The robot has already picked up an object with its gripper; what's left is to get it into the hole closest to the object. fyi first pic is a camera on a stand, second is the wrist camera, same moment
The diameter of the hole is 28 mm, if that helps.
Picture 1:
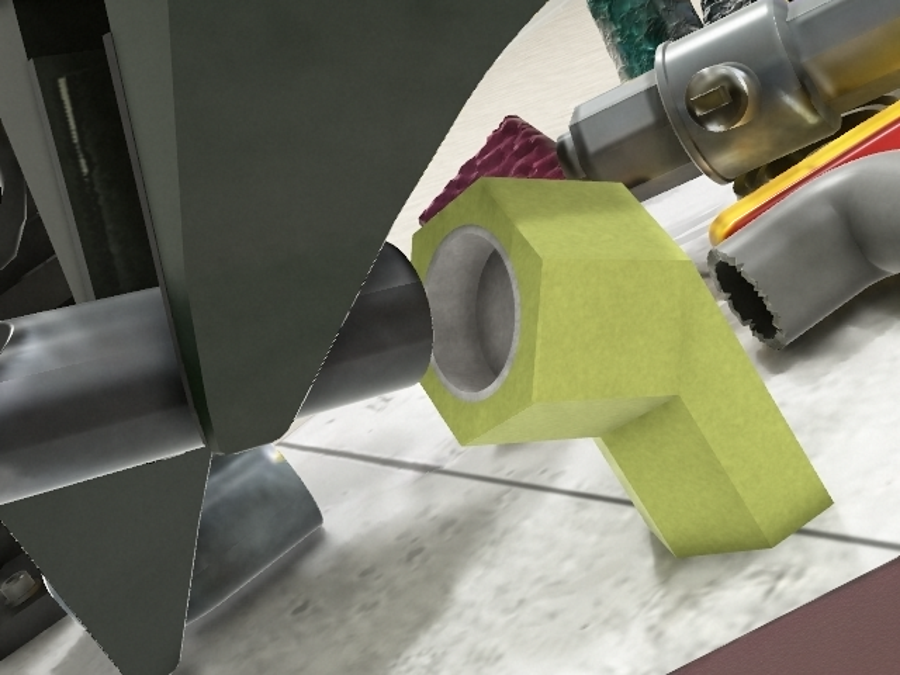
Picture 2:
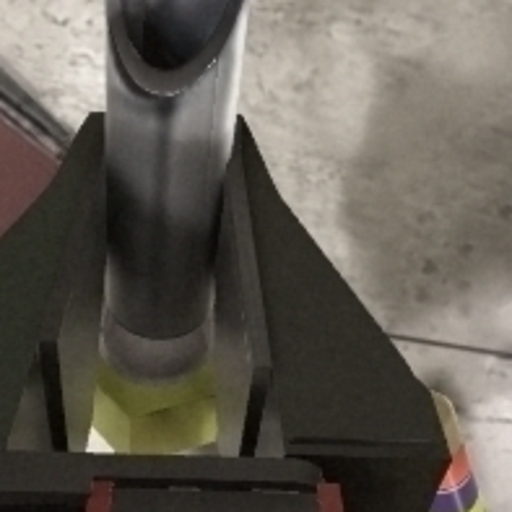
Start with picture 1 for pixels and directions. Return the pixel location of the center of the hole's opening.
[468, 313]

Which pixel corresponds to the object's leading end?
[390, 313]

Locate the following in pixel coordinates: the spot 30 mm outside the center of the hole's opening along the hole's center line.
[318, 315]

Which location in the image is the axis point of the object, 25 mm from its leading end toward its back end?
[262, 346]

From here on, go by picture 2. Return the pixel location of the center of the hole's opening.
[157, 327]

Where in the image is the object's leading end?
[160, 295]

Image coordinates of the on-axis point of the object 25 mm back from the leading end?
[164, 219]

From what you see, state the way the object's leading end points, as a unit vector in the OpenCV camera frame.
[-0.07, 0.83, 0.55]

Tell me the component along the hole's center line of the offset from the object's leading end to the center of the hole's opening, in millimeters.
16.0

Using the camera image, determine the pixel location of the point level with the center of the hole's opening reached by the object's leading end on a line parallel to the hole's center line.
[157, 327]

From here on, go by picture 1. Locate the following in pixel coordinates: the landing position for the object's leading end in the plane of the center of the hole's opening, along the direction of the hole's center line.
[467, 312]

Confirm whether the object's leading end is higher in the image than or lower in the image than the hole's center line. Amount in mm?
0.1 mm higher

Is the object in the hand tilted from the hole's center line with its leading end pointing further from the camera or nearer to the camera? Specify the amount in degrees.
1.2 degrees further

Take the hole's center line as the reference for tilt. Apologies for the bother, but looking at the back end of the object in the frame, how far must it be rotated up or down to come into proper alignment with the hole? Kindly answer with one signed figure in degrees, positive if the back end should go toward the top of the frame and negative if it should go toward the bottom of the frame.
+11.3°

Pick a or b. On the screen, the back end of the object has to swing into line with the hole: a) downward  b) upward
b

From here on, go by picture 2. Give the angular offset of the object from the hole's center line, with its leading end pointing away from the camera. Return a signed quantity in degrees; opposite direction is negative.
-11.4

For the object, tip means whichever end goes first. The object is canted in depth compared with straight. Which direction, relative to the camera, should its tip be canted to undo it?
Away from the camera
